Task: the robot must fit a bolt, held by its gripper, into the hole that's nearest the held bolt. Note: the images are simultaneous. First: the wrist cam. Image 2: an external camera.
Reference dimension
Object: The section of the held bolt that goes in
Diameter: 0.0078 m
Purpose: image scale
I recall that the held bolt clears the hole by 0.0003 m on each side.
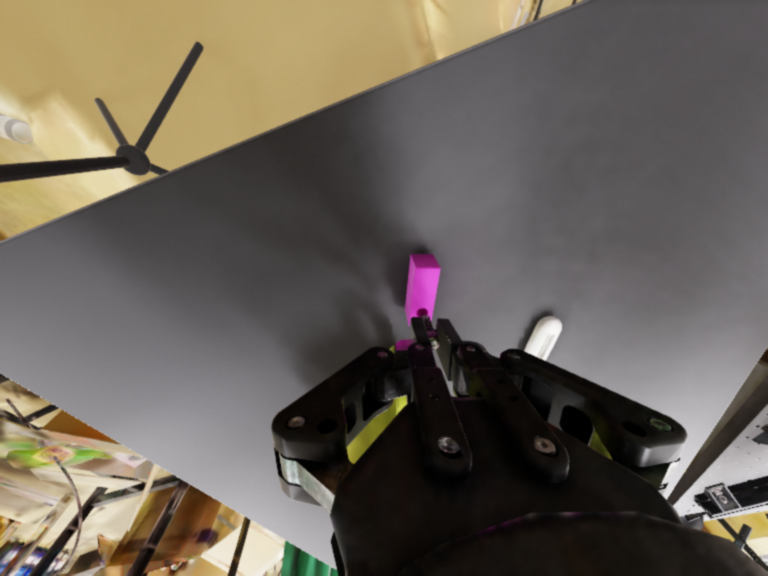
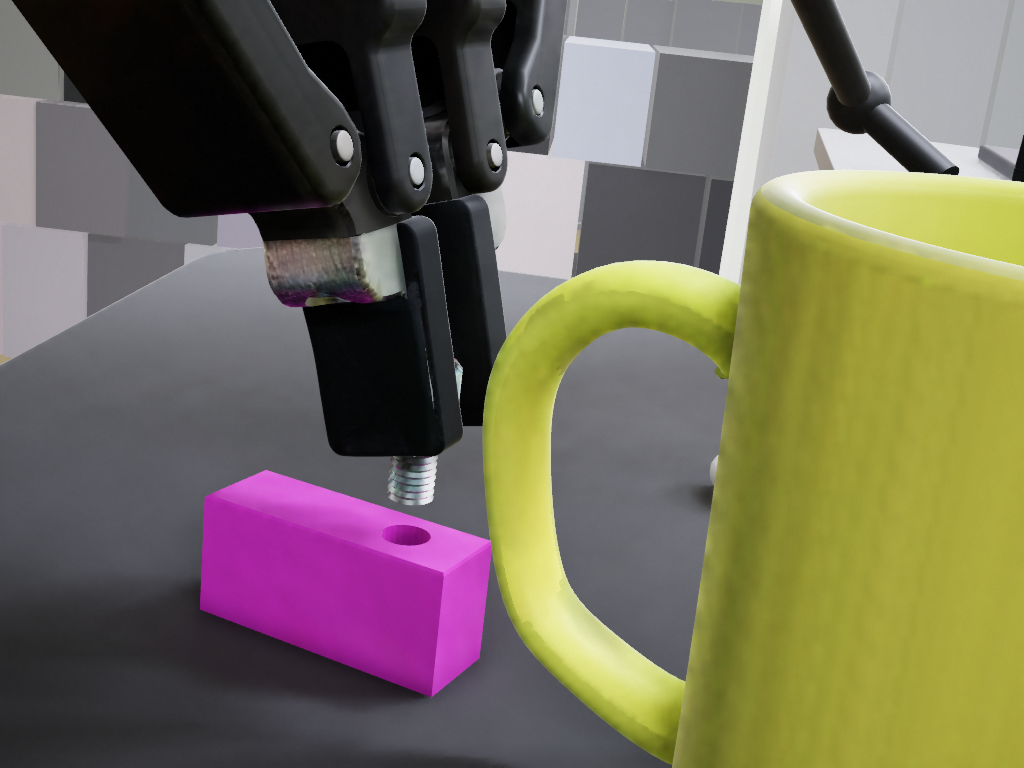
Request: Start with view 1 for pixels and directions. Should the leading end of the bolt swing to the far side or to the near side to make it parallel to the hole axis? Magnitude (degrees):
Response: Far side, 1°

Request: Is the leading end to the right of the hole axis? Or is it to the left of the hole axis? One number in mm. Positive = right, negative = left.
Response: 0.1

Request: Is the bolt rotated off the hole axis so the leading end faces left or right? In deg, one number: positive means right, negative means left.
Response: 2

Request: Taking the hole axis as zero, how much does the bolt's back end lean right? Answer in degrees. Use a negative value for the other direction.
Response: -2
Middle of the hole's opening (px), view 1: (422, 312)
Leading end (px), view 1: (424, 319)
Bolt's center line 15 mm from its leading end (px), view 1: (428, 333)
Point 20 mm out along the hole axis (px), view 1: (428, 331)
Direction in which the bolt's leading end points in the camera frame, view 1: [-0.04, -0.53, 0.85]
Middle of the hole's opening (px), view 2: (405, 535)
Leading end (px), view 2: (410, 495)
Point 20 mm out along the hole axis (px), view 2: (415, 424)
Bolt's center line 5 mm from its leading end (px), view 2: (413, 468)
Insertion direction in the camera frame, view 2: [-0.11, 0.95, 0.29]
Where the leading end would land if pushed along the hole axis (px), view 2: (406, 535)
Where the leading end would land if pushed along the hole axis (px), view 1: (422, 313)

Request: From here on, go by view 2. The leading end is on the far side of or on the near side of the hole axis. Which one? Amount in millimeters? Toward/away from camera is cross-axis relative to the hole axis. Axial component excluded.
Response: Far side, 0.1 mm
